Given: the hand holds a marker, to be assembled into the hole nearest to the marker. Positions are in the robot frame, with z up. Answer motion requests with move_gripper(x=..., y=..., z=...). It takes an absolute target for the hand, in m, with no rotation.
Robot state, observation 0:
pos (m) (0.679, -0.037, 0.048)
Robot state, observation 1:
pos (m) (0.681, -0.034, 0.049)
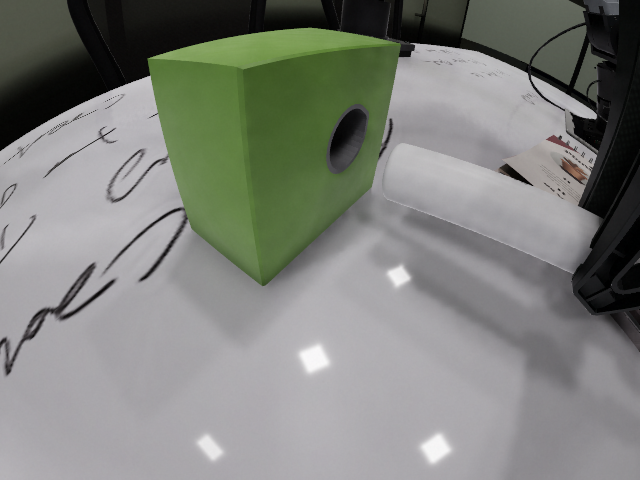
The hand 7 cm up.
move_gripper(x=0.681, y=-0.034, z=0.119)
